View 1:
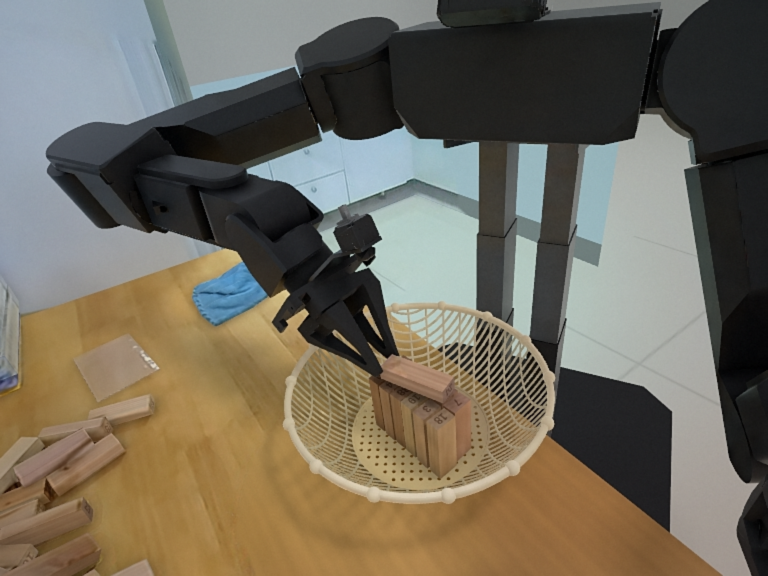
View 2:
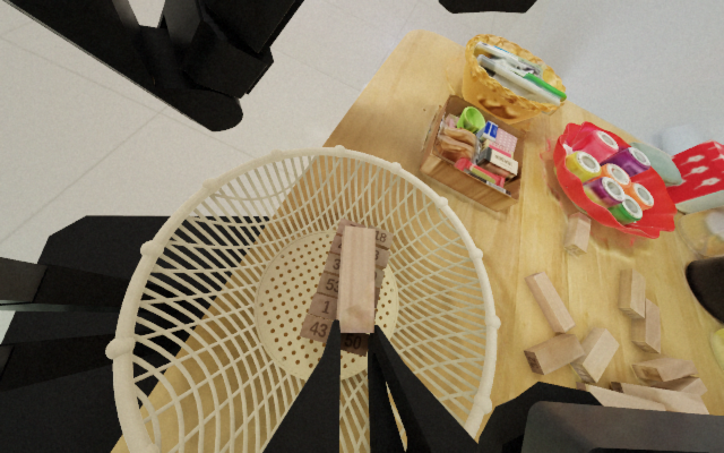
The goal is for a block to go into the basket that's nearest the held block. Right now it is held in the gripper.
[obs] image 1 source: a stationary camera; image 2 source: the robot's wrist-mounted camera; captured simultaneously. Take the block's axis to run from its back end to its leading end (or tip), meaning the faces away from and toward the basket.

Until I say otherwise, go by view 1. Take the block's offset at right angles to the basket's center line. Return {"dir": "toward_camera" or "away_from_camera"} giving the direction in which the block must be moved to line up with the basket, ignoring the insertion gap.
{"dir": "away_from_camera"}
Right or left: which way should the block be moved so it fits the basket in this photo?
left
